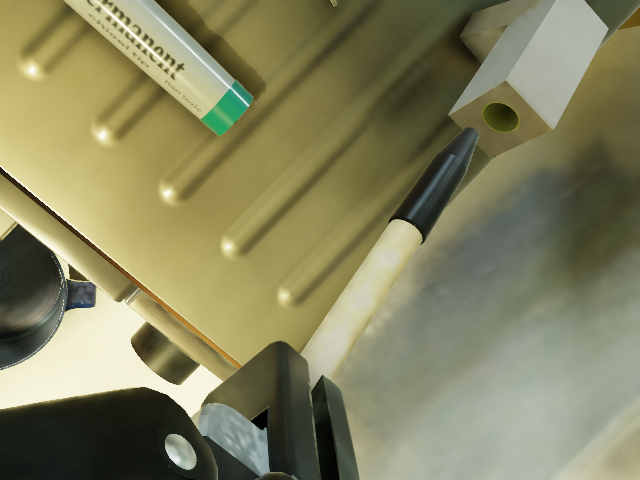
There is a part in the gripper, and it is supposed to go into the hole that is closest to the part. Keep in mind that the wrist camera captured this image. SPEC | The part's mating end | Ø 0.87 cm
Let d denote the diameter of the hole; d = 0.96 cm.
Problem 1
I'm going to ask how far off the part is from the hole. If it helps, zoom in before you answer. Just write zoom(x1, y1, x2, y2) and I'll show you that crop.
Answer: zoom(360, 10, 600, 250)
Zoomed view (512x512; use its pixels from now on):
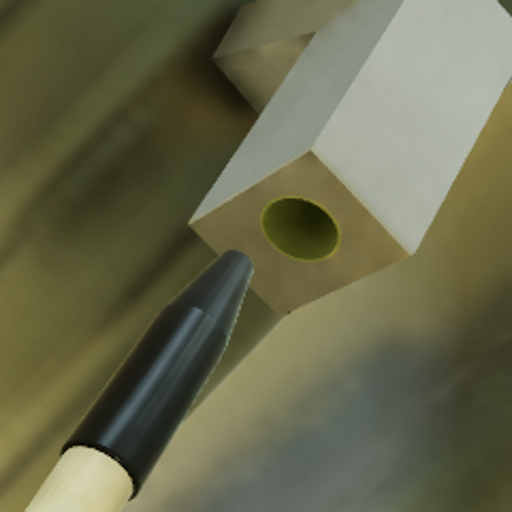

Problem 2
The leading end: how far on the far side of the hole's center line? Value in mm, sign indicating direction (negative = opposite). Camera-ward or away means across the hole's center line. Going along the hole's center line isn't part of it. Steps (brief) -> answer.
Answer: Leading end at [237, 262], hole at [300, 229]
Gap along the axis ≈ 15.9 mm
Pushed straight in, it lands at [292, 174]
Its miss has a component of 44.4 px nearer to the camera
Scale that way ≈ 6.14 px/mm
Offset = 44.4 / 6.14 = 7.2 mm
Answer: -7.2

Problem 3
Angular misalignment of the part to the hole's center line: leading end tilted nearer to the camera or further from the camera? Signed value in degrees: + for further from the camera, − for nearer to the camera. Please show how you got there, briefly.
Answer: Leading end at [237, 262]
30 mm back along its center line: [115, 447]
If it were straight, that would be at [117, 452]
The difference has a component of 2.6 px nearer to the camera
At about 5.13 px/mm, that's 2.6 / 5.13 = 0.5 mm
Its tail end leans asin(0.5 / 30) = 1° that way, so its leading end points further from the camera
Answer: 1

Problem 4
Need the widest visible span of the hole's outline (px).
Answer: 79 px

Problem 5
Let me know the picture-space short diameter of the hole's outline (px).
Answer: 56 px

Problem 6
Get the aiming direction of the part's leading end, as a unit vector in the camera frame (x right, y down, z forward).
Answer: [0.54, -0.72, 0.44]
